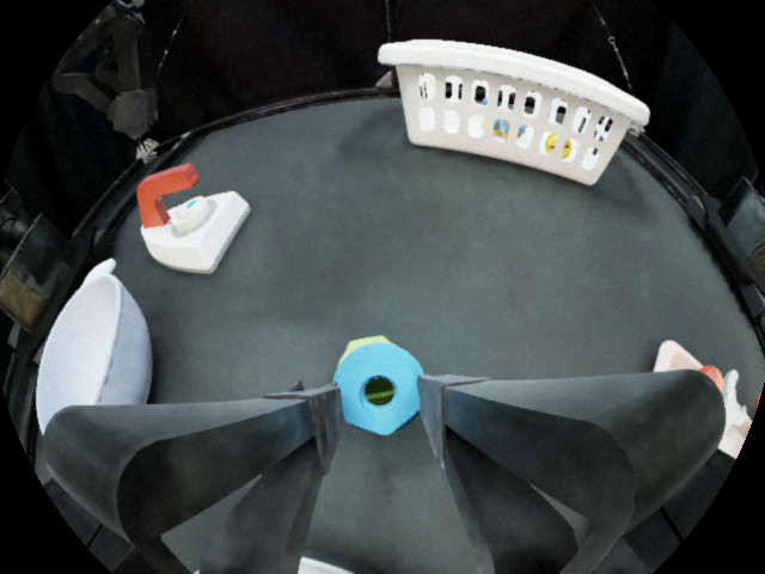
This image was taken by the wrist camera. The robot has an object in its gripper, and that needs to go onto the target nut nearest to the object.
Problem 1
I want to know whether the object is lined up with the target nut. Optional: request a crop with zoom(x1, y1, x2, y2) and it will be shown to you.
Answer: zoom(260, 290, 490, 520)
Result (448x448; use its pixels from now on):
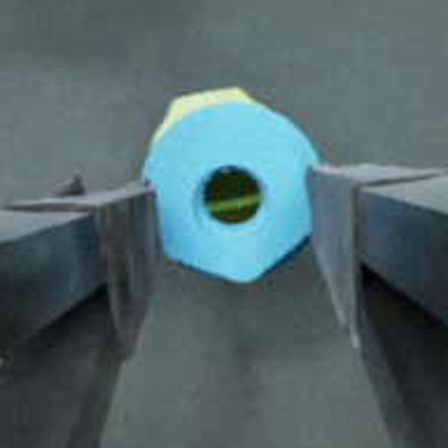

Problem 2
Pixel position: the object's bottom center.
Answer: (232, 192)

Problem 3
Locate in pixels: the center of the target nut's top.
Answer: (215, 144)

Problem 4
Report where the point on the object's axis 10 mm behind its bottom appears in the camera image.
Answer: (231, 200)

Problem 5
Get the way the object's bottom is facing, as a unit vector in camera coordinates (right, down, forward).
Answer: [0.01, 0.23, 0.97]

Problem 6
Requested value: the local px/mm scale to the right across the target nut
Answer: 4.8

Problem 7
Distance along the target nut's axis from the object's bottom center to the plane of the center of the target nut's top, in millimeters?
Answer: 7.5 mm

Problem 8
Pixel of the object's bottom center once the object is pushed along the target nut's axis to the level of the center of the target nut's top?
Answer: (235, 201)

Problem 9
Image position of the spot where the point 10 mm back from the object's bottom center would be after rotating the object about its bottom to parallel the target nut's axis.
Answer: (228, 178)

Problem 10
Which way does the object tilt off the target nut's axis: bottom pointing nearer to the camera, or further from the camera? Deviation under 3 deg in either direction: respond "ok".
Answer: Further

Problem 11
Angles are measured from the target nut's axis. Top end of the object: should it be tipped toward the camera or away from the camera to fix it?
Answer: away

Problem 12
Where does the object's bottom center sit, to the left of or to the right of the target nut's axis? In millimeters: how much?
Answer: 0.5 mm right

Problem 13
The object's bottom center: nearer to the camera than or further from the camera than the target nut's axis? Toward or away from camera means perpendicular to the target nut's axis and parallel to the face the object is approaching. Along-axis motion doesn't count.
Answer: Nearer
